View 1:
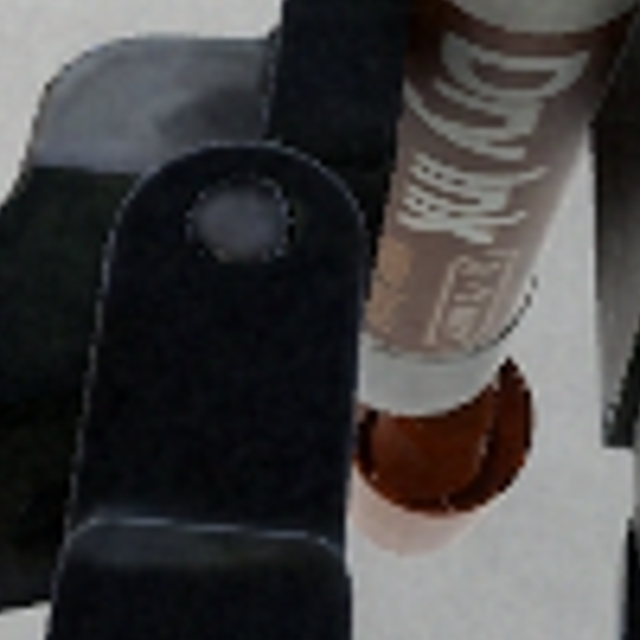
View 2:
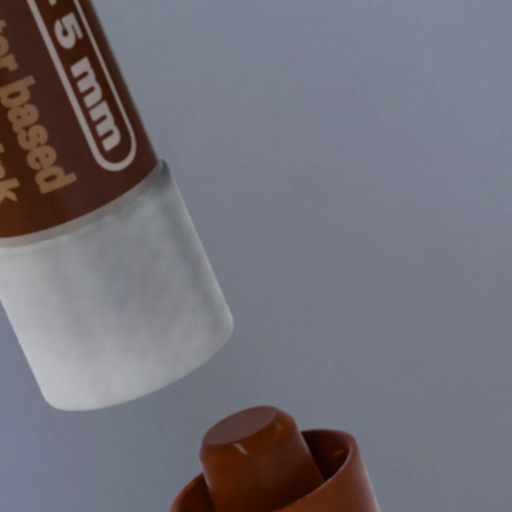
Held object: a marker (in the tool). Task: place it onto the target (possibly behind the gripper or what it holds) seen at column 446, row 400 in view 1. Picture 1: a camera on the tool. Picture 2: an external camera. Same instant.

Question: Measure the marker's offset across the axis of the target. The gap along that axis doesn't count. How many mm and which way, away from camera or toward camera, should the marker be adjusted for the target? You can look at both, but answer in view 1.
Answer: 3.5 mm toward the camera.

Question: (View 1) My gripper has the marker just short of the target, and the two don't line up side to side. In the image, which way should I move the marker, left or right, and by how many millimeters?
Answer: Right, 5.4 mm

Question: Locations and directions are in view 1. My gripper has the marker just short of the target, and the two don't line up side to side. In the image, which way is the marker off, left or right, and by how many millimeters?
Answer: Left, 5.4 mm
